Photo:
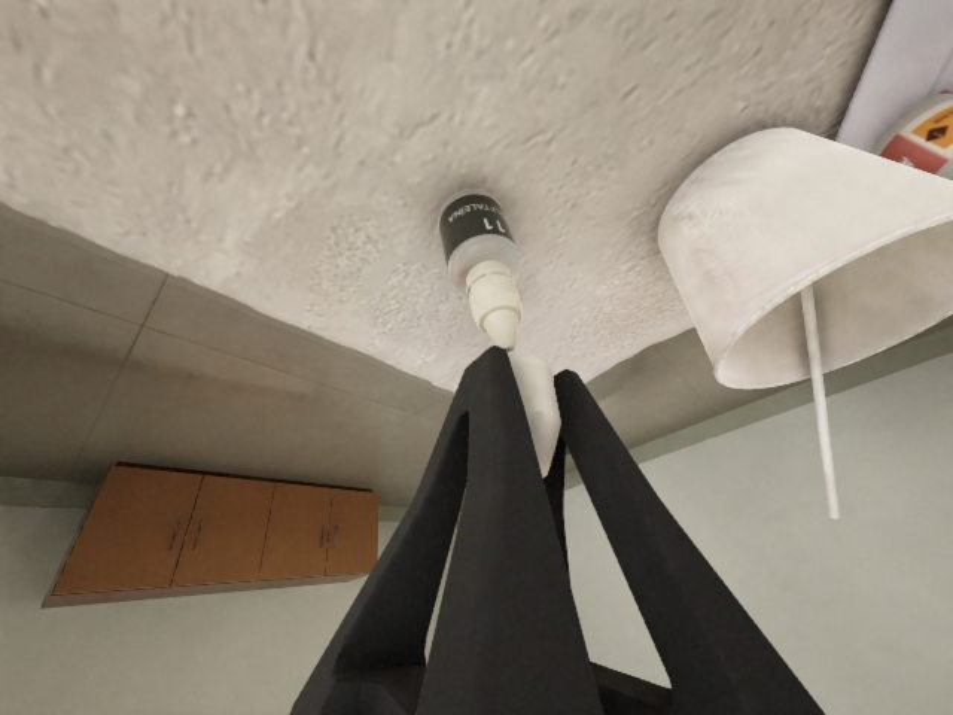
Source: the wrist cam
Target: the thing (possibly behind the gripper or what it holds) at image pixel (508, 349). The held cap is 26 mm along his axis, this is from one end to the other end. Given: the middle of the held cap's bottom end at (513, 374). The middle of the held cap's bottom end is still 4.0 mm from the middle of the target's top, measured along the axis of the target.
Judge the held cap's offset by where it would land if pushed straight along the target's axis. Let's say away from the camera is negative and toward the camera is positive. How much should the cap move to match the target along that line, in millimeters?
+5.4 mm

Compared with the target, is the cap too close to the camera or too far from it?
Too far

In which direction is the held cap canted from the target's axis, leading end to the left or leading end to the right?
right

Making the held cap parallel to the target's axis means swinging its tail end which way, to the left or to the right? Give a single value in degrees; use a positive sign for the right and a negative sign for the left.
6

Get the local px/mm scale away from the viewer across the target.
2.3

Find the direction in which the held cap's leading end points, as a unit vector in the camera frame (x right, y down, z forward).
[-0.05, -0.82, 0.56]

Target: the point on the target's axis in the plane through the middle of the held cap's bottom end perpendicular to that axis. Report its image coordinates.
(512, 362)

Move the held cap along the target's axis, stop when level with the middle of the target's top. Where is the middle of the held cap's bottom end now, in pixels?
(510, 361)

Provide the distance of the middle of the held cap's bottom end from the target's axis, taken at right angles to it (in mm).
5.4 mm
